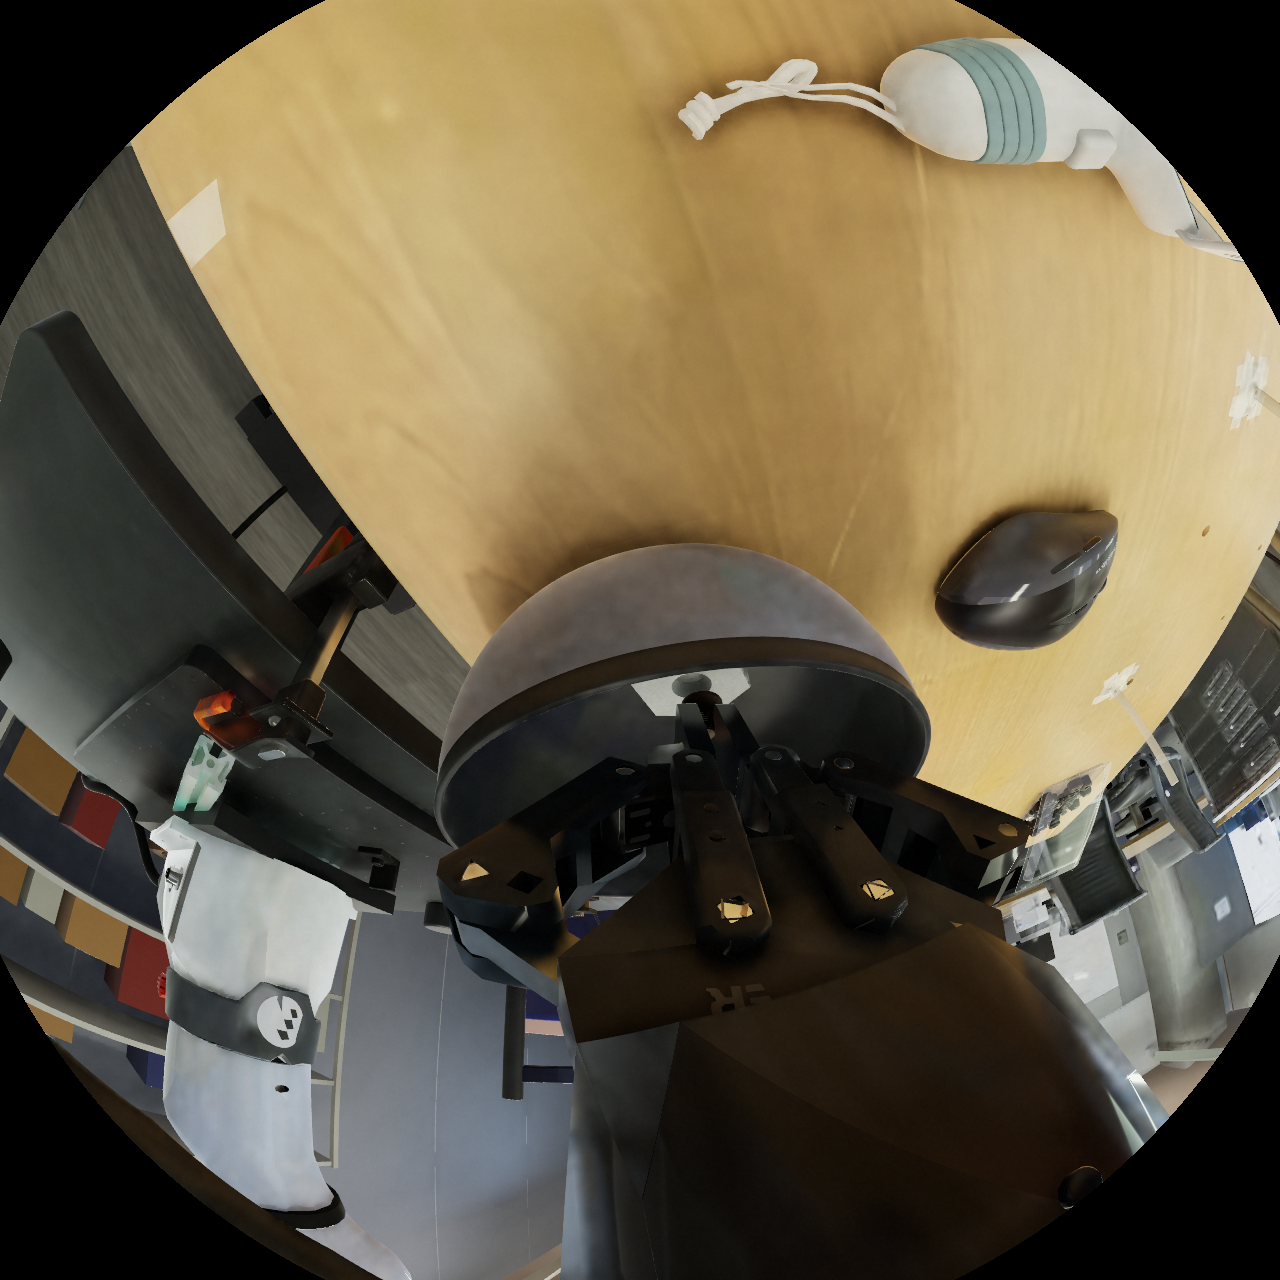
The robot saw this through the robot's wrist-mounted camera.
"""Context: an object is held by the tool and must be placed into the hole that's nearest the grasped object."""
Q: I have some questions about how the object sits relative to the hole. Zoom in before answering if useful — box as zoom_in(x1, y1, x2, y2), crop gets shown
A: zoom_in(640, 600, 770, 730)
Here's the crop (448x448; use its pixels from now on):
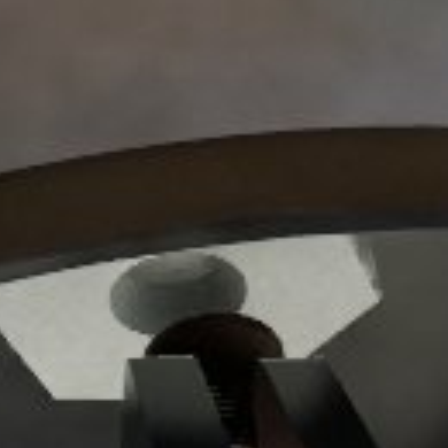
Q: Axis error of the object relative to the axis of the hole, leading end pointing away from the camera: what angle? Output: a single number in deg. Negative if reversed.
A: 4
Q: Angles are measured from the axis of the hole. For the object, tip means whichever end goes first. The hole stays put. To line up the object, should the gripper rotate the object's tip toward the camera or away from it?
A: Rotate the tip 4° toward the camera.
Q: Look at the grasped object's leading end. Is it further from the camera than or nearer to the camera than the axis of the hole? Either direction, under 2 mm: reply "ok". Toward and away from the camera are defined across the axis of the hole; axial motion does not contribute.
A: Nearer
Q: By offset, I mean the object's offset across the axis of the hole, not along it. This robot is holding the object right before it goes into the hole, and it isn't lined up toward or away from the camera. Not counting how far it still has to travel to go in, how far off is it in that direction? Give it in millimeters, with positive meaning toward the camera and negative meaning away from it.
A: +8.5 mm
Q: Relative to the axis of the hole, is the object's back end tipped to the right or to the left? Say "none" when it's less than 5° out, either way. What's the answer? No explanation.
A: none
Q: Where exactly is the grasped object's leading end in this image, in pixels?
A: (211, 358)
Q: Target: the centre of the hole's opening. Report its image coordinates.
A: (178, 296)
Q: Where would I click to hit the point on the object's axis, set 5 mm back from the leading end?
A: (217, 395)
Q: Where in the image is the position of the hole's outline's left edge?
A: (108, 304)
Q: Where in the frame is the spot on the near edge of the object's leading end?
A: (206, 310)
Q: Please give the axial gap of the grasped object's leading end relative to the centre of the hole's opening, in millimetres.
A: 15.4 mm
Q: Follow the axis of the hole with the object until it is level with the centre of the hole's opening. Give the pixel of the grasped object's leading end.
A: (197, 246)
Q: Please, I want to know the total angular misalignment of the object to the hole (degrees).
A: 4°
